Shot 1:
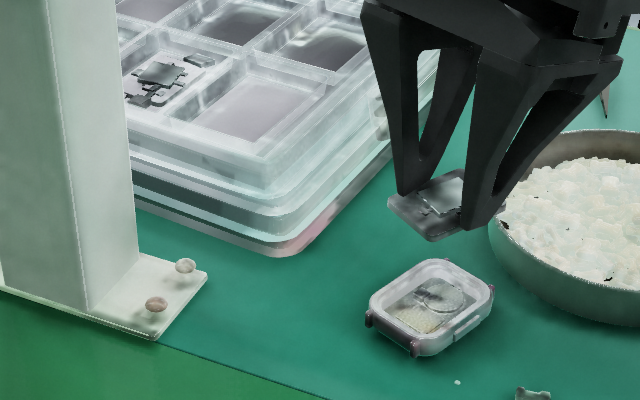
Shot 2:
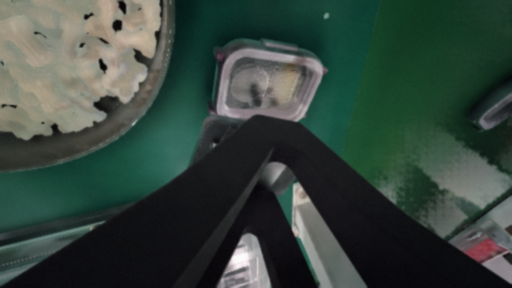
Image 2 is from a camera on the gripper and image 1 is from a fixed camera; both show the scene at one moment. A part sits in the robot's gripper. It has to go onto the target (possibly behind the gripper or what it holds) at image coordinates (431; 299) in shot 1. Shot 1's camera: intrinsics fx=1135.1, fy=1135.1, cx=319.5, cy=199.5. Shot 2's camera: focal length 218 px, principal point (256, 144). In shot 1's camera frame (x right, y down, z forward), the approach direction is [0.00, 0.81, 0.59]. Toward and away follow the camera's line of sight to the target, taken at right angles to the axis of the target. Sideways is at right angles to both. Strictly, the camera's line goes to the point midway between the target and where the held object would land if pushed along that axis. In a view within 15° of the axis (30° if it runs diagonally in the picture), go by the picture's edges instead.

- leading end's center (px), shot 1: (446, 207)
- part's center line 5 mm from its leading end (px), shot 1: (447, 196)
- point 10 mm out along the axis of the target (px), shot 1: (432, 279)
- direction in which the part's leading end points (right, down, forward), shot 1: [0.00, 0.80, 0.60]
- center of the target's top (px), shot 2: (269, 91)
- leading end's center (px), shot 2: (251, 160)
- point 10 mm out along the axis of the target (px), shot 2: (277, 104)
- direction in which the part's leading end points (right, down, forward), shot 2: [-0.29, -0.66, 0.69]
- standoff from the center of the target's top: 32.5 mm
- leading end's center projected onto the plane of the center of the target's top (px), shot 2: (231, 105)
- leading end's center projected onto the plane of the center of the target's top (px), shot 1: (441, 272)
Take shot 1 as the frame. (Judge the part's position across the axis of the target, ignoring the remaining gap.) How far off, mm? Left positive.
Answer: -3.1 mm
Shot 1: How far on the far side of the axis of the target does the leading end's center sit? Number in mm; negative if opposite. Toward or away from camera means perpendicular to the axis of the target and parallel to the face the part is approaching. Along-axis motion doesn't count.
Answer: 16.9
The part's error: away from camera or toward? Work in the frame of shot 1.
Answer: Away from the camera.
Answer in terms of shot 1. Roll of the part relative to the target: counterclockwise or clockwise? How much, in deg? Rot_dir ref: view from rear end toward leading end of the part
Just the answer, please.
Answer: clockwise, 10.8°
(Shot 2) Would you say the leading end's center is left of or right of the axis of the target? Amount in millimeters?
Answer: left, 17.0 mm
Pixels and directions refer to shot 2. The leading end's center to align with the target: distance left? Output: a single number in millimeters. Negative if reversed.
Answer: -17.0
